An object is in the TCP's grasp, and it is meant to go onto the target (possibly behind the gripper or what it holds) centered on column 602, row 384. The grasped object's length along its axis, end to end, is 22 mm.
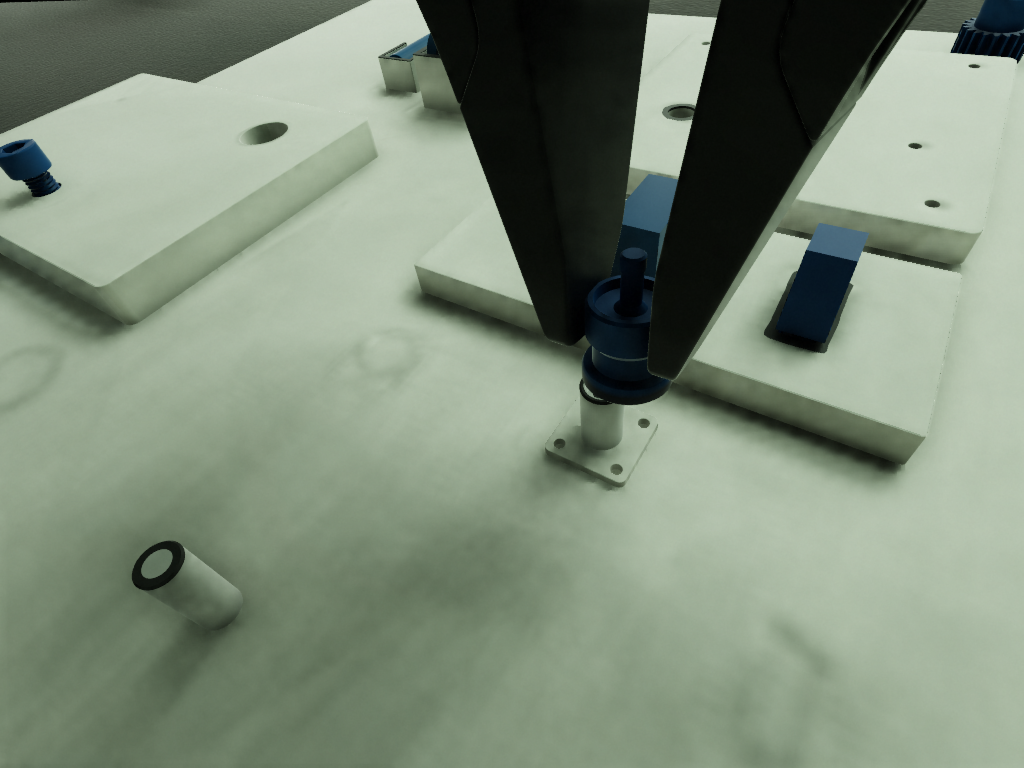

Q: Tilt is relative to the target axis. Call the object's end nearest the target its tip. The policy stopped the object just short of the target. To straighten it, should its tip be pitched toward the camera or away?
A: Its tip should be pitched away from the camera.

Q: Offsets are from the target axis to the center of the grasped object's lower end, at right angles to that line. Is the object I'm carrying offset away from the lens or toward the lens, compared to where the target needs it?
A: It's offset toward the lens.

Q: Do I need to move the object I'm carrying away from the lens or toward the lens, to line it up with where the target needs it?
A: I need to move it away from the lens.

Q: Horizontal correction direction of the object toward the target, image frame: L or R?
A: L
